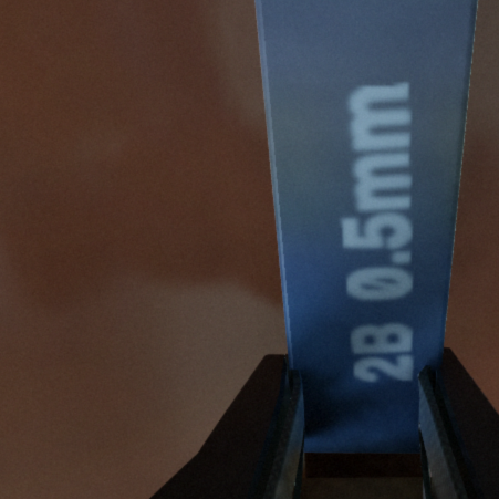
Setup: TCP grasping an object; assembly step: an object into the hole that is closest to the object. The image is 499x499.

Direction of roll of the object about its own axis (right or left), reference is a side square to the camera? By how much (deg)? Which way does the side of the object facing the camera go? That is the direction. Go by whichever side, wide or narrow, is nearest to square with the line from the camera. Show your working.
Across its leading end, its midline runs from [299, 420] to [431, 422]
Square to the camera, that would run from [299, 421] to [431, 421]
So it's rolled about 1° left
Final answer: 1° left
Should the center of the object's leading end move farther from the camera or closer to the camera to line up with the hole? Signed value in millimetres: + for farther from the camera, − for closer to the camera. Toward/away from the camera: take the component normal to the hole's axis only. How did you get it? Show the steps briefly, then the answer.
Leading end at [365, 421], hole at [367, 446]
Gap along the axis ≈ 6.2 mm
Pushed straight in, it lands at [365, 446]
Its miss has a component of 0.6 px closer to the camera
Scale that way ≈ 4.1 px/mm
Offset = 0.6 / 4.1 = 0.1 mm
Final answer: +0.1
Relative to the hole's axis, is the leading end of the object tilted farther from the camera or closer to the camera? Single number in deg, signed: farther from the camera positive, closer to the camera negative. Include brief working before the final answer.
If it were straight, the object would be seen about 46° from end-on
It's seen about 37° from end-on
Its back end leans 46 - 37 = 9° closer to the camera, so its leading end points farther from the camera
Final answer: +9
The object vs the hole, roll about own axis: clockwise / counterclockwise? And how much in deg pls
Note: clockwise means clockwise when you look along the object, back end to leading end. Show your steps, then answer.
Across its leading end, its midline runs from [299, 420] to [431, 422]
Matched to the hole, that would run from [299, 422] to [431, 420]
So it's rolled about 1° clockwise
Final answer: 1° clockwise
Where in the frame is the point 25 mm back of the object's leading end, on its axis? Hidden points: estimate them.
[365, 322]
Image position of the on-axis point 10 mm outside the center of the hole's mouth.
[368, 404]
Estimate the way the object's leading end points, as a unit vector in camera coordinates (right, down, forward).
[-0.01, 0.72, 0.70]
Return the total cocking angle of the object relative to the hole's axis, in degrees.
9
